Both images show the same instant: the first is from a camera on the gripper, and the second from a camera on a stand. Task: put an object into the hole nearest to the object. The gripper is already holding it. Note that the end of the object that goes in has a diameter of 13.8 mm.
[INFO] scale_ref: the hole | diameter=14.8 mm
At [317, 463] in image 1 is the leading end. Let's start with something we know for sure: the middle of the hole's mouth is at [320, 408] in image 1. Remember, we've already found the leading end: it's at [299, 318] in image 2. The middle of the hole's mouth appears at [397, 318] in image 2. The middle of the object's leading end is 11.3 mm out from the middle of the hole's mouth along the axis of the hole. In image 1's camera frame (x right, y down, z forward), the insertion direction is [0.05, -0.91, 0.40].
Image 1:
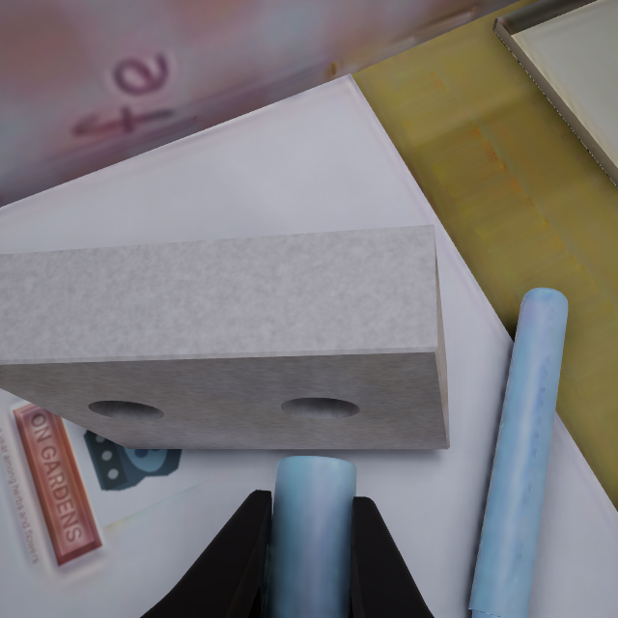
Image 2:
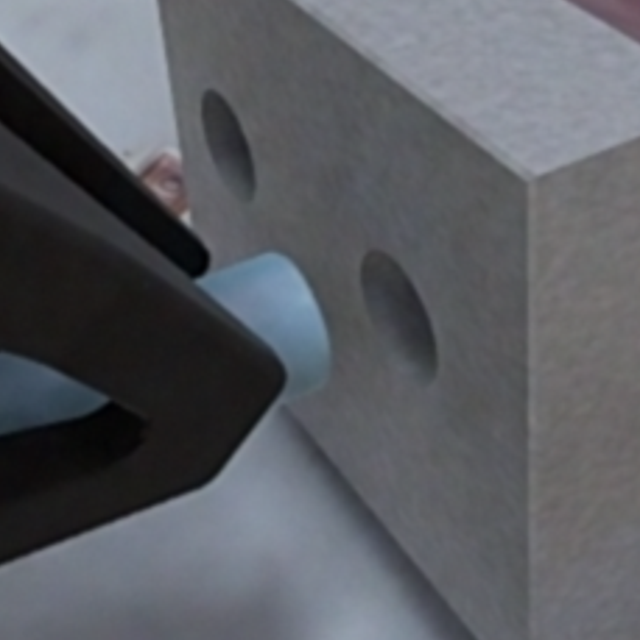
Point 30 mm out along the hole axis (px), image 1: [313, 581]
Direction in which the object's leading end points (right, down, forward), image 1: [0.06, -0.92, 0.39]
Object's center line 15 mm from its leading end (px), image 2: [155, 374]
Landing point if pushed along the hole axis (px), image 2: [400, 277]
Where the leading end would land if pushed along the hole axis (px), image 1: [319, 399]
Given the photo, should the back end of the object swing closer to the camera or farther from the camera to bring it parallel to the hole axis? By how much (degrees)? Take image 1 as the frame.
0 degrees
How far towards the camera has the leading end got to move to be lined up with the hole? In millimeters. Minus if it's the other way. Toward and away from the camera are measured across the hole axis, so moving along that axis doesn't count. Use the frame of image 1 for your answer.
-6.0
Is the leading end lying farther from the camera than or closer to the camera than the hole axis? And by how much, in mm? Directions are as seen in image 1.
6.0 mm closer
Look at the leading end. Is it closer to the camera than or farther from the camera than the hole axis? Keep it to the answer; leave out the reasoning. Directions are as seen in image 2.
Closer
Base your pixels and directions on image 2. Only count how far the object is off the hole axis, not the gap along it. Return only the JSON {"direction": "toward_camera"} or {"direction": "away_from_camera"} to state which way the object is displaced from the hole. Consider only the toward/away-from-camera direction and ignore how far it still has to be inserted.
{"direction": "toward_camera"}
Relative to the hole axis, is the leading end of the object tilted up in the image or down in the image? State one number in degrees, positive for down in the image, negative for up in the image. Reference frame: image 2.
1
